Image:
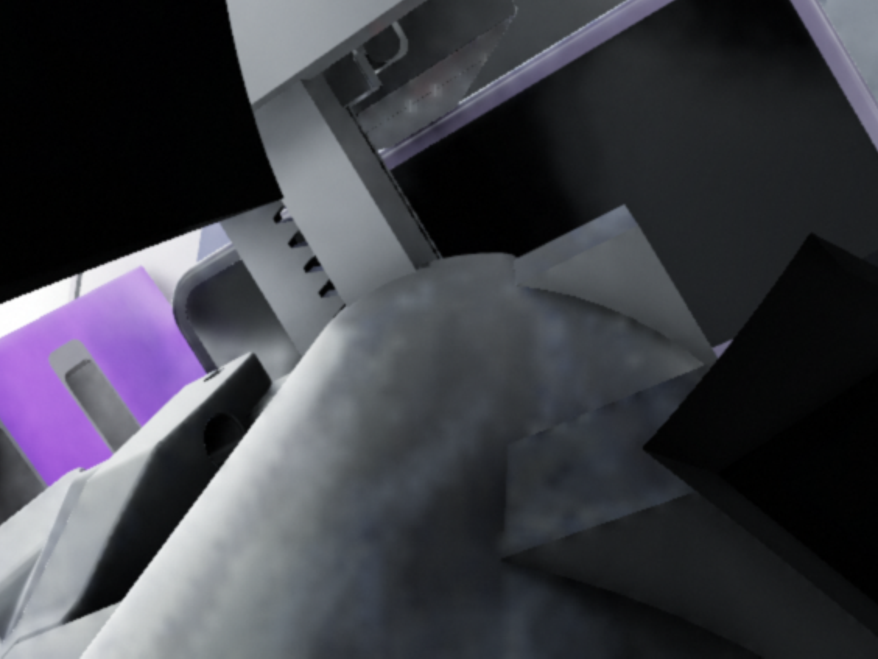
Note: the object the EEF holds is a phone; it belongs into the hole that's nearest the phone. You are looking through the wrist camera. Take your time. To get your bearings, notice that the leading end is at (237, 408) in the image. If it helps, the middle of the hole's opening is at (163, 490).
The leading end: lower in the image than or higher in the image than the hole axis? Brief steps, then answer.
Leading end at (237, 408), hole at (163, 490)
Gap along the axis ≈ 31.2 mm
Pushed straight in, it lands at (149, 465)
Its miss has a component of 28.1 px toward the top of the picture
Scale that way ≈ 3.63 px/mm
Offset = 28.1 / 3.63 = 7.7 mm
Answer: Higher
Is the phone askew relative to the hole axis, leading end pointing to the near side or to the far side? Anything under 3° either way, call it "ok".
Far side
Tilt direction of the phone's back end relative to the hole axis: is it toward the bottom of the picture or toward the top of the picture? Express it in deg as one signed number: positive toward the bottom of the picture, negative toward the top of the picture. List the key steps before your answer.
Leading end at (237, 408)
50 mm back along its center line: (392, 328)
If it were straight, that would be at (387, 310)
The difference has a component of 17.6 px toward the bottom of the picture
At about 3.93 px/mm, that's 17.6 / 3.93 = 4.5 mm
Its back end leans asin(4.5 / 50) = 5° that way, so its leading end points toward the top of the picture
Answer: +5
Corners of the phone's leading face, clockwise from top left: (165, 314), (182, 301), (305, 497), (295, 520)
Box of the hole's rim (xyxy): [61, 356, 257, 635]
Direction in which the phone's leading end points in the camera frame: [-0.82, 0.49, 0.30]
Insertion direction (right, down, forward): [-0.81, 0.56, 0.16]
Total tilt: 9°
